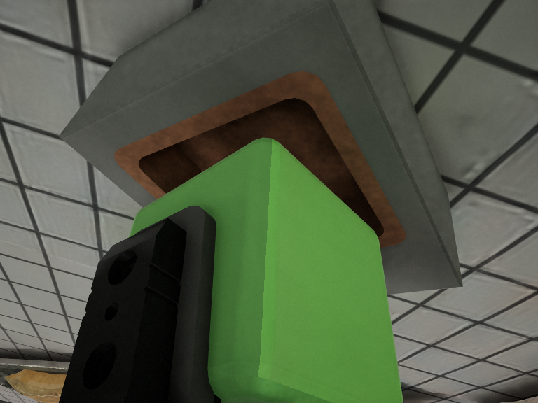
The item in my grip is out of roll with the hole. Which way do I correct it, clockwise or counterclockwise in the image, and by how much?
Clockwise, by 8.6°.

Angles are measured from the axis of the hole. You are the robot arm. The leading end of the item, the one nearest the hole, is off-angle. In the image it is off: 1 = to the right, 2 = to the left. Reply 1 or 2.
2

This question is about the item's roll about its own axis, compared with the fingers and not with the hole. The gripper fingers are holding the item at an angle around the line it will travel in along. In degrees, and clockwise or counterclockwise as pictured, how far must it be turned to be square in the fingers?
7.9 degrees, clockwise

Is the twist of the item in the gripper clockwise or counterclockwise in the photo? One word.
counterclockwise

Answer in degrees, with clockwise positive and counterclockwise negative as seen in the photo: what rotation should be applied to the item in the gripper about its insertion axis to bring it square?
+7.9°
